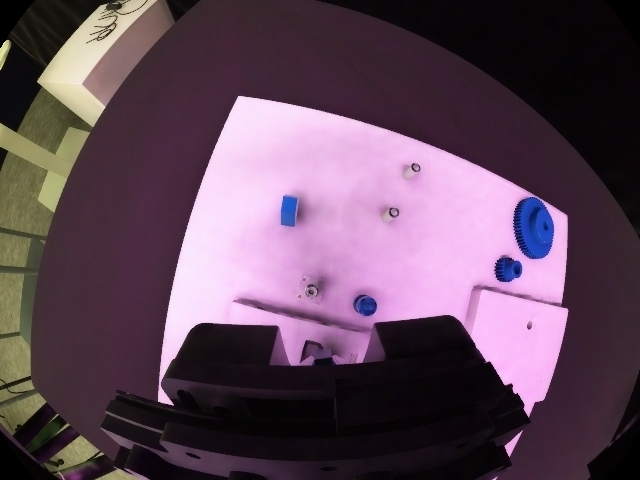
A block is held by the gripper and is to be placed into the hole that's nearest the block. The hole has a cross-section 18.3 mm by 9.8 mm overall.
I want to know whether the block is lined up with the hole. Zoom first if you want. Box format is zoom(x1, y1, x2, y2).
zoom(260, 310, 360, 410)
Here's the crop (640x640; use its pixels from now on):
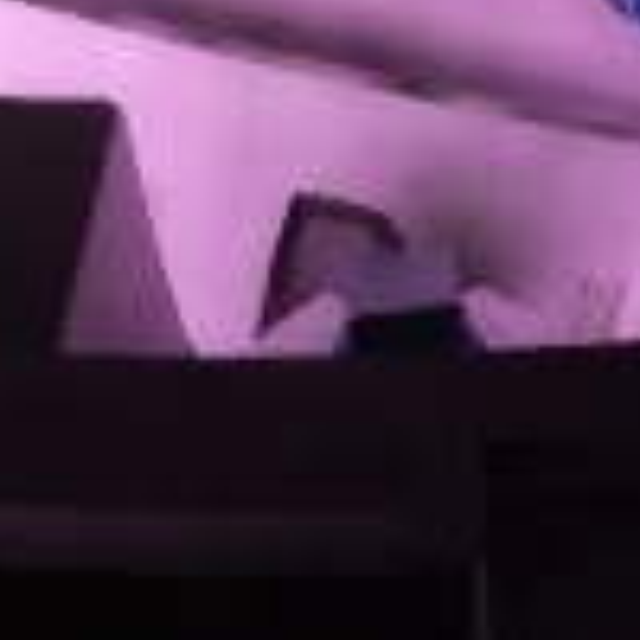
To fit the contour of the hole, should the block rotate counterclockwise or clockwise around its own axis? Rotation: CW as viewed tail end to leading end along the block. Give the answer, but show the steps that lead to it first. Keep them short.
Across its leading end, its midline runs from (369, 325) to (442, 315)
Matched to the hole, that would run from (369, 312) to (441, 327)
So it's rolled about 22° counterclockwise
Final answer: clockwise
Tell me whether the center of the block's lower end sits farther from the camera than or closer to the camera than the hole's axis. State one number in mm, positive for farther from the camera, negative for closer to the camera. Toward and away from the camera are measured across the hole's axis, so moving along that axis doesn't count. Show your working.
Leading end at (405, 320), hole at (332, 301)
Gap along the axis ≈ 1.5 mm
Pushed straight in, it lands at (404, 315)
Its miss has a component of 27.4 px farther from the camera
Scale that way ≈ 8.52 px/mm
Offset = 27.4 / 8.52 = 3.2 mm
Final answer: 3.2
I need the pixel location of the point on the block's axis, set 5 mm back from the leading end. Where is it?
(406, 335)
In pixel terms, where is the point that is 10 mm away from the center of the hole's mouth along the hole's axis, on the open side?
(337, 333)
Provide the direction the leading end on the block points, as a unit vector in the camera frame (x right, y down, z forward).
[-0.01, 0.12, 0.99]
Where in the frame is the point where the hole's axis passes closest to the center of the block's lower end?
(333, 306)
